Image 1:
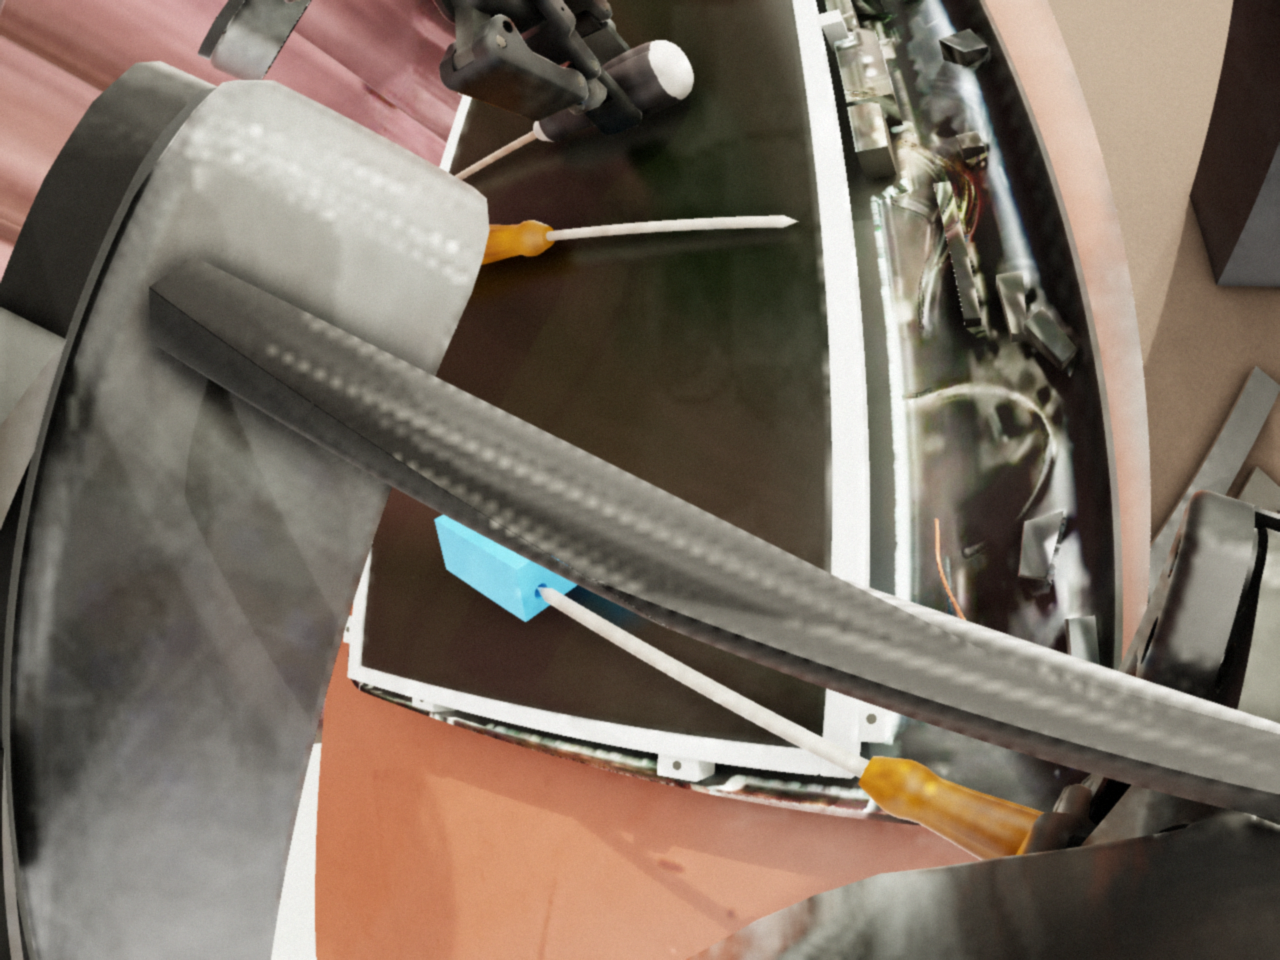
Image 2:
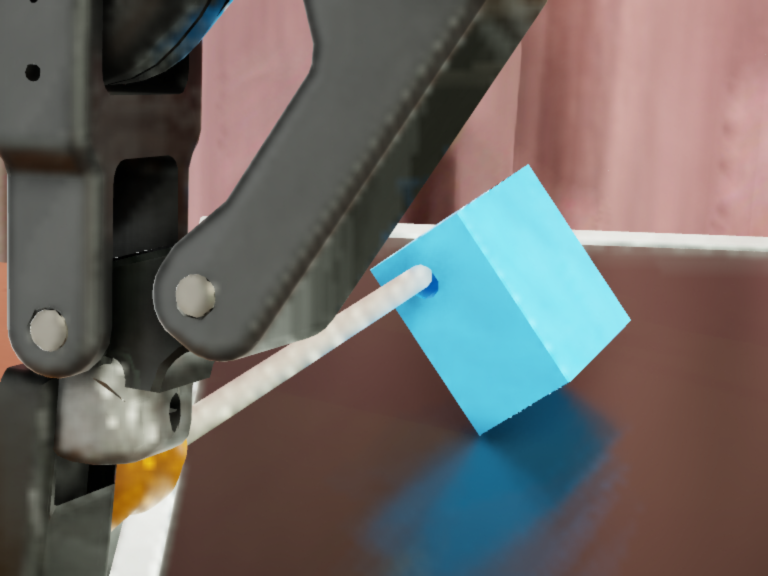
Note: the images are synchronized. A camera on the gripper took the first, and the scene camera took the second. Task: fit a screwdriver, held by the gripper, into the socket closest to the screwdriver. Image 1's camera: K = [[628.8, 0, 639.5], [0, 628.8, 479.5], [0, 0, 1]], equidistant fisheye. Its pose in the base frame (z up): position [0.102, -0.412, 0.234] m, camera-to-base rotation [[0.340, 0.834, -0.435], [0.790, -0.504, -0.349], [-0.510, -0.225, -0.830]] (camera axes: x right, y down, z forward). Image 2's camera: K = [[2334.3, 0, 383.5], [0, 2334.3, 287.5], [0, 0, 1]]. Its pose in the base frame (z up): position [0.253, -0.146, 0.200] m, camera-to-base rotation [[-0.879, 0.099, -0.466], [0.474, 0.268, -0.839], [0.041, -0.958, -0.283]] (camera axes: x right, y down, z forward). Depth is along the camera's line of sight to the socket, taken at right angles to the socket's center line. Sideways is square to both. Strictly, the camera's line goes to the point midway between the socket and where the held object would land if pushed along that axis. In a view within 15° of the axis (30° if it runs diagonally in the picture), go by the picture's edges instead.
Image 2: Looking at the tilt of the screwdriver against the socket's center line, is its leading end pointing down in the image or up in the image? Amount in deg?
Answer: down, 1 degree
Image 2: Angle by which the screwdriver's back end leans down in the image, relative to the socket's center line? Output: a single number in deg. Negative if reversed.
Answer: -1
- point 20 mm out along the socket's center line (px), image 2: x=389, y=311
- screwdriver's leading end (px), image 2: x=431, y=269
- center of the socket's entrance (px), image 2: x=424, y=284
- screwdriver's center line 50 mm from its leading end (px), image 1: x=652, y=656
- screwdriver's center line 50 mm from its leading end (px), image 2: x=334, y=332
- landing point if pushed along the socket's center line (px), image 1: x=535, y=586
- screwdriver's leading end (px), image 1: x=536, y=587
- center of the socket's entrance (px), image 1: x=540, y=591
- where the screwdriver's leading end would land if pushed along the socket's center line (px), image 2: x=431, y=269
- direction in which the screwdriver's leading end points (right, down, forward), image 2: [0.36, -0.23, 0.90]
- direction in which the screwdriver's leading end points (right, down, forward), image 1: [-0.76, -0.30, 0.57]
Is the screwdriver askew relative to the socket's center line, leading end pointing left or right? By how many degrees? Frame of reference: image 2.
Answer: right, 1 degree
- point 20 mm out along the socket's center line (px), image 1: x=584, y=616
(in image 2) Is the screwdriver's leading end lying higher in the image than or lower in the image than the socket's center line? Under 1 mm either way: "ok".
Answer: higher
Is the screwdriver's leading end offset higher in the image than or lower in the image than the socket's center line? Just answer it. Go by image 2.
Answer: higher
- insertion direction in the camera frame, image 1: [-0.77, -0.30, 0.56]
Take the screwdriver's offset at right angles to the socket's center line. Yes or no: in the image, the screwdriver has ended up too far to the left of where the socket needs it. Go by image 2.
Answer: No
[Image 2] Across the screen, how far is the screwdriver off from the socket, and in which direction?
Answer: 1.4 mm to the right
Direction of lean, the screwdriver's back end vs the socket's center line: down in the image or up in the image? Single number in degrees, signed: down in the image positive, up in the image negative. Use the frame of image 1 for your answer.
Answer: +1
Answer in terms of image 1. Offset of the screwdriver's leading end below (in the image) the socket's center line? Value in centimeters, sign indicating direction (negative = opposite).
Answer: -0.04
